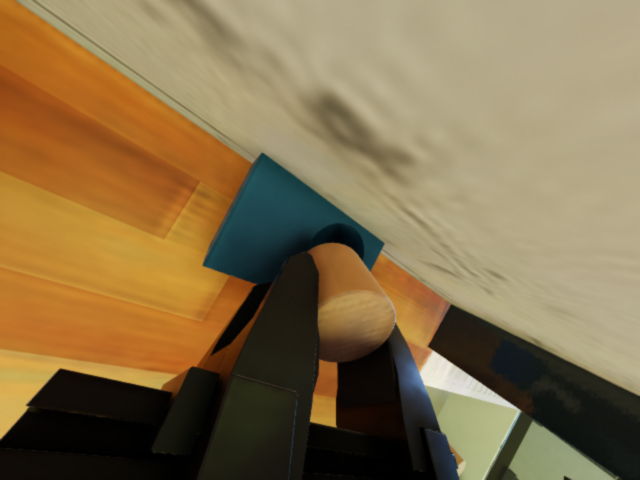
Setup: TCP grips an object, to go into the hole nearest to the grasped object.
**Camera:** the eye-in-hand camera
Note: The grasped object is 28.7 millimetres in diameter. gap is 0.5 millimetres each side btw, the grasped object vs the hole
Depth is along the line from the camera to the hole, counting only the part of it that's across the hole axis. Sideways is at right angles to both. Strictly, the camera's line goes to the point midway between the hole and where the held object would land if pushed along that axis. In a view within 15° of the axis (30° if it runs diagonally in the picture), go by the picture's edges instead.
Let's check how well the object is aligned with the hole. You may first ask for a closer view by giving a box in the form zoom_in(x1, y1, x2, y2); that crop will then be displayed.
zoom_in(210, 170, 420, 380)
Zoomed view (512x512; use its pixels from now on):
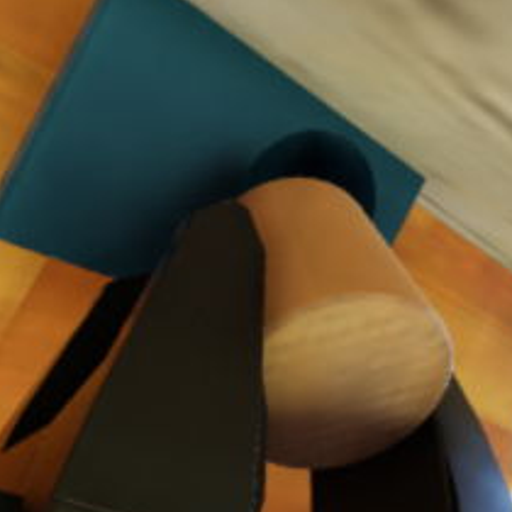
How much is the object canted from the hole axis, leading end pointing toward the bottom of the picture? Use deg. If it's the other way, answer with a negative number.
-18
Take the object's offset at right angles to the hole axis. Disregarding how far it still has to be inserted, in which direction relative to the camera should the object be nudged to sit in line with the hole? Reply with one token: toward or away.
away
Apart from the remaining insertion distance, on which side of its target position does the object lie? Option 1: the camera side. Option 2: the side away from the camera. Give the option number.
1
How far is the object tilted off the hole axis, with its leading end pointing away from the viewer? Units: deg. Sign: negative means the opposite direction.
3
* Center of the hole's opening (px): (309, 209)
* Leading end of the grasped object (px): (288, 251)
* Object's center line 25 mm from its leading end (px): (332, 365)
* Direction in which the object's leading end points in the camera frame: [-0.18, -0.42, 0.89]
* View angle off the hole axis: 34 degrees
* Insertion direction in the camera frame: [-0.41, -0.20, 0.89]
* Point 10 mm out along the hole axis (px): (338, 226)
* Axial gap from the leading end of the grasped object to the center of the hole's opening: 5 mm
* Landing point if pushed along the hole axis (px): (275, 241)
